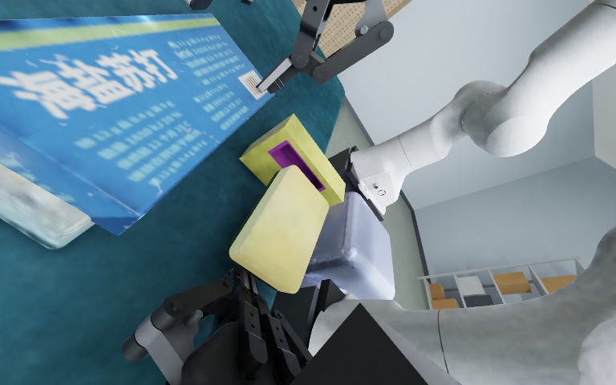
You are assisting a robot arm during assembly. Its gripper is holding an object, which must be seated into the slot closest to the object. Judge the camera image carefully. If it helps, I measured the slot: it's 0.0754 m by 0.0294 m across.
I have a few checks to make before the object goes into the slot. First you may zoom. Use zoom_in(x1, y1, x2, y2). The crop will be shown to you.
zoom_in(190, 70, 410, 290)
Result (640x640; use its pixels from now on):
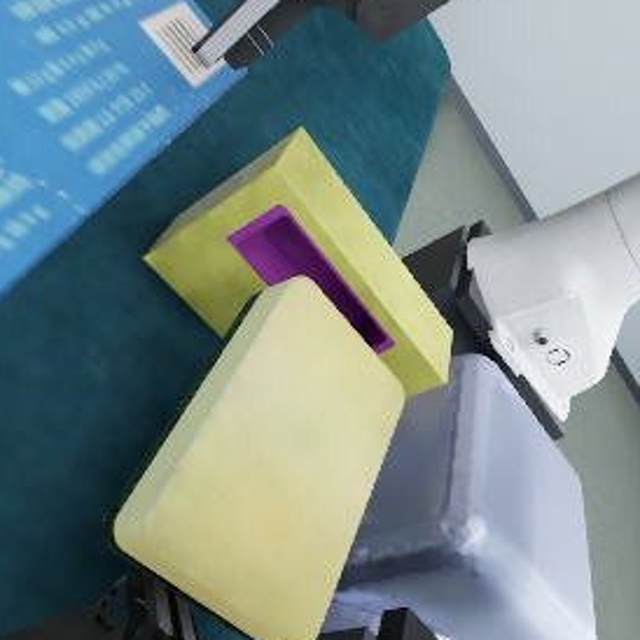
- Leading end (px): (336, 340)
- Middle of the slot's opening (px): (314, 293)
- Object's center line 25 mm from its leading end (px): (313, 386)
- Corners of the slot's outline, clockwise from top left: (235, 244), (285, 212), (388, 340), (339, 361)
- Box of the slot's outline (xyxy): [235, 212, 388, 361]
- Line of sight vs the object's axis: 52°
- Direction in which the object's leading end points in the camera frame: [0.35, -0.73, 0.59]
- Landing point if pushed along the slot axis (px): (350, 298)
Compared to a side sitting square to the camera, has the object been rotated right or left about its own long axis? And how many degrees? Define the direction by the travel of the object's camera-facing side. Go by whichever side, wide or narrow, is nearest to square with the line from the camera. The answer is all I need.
33° right
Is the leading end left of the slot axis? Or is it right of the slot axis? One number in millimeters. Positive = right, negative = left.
15.5
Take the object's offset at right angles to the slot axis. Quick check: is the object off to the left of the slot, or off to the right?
It's off to the right.
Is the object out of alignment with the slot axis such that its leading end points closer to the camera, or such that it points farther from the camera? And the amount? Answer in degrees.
11° closer
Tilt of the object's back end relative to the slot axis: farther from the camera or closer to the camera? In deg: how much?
11° farther
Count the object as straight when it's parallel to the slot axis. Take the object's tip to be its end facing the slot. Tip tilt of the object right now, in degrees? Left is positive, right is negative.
-6°
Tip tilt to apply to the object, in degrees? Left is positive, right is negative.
+6°
